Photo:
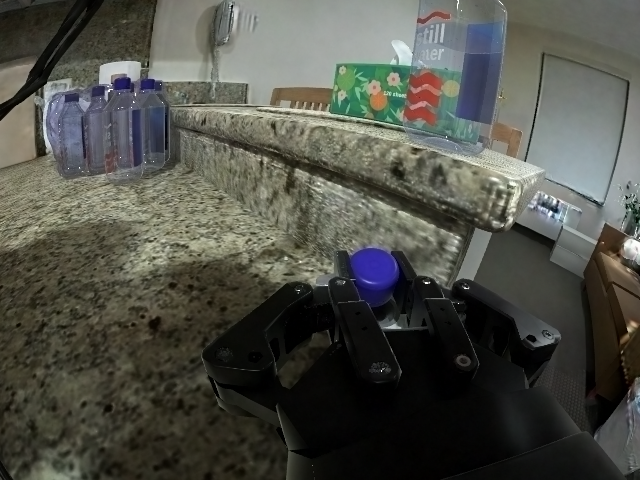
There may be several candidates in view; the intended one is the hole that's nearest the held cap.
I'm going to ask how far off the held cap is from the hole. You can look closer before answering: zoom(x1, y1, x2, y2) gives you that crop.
zoom(300, 230, 410, 340)
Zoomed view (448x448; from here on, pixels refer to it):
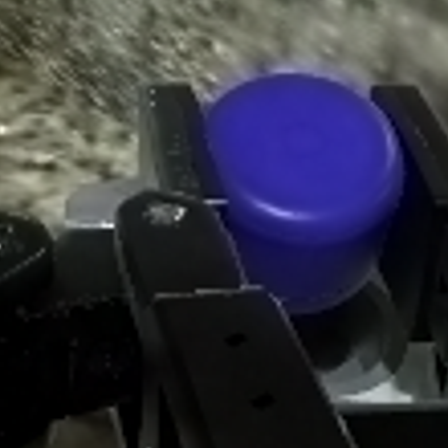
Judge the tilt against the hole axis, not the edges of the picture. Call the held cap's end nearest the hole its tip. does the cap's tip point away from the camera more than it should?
yes
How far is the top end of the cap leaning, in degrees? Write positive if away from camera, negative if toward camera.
-19°
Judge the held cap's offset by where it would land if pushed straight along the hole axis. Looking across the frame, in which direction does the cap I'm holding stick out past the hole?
To the left.
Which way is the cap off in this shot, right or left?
It's off to the left.
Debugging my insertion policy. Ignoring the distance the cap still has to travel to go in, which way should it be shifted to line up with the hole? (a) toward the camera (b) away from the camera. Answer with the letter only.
b
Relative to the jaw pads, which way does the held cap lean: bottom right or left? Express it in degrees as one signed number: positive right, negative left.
1
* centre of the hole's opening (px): (296, 317)
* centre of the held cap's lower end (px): (282, 230)
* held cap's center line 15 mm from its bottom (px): (297, 167)
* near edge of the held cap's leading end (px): (258, 311)
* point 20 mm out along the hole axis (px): (325, 215)
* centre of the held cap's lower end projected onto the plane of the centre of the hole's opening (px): (257, 322)
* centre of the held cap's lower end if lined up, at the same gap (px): (322, 227)
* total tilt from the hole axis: 19°
